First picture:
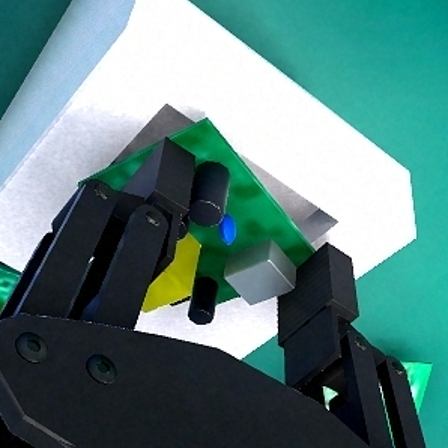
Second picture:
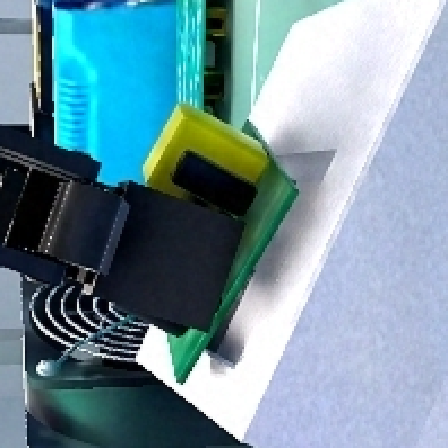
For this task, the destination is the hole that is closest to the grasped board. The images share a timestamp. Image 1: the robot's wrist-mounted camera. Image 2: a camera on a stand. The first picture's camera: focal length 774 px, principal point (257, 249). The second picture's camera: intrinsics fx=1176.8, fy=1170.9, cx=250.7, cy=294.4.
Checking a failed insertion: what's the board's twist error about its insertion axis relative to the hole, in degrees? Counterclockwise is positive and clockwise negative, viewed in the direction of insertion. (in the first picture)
-17.3°
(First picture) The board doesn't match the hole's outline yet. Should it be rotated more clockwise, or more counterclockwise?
It should be rotated more counterclockwise.
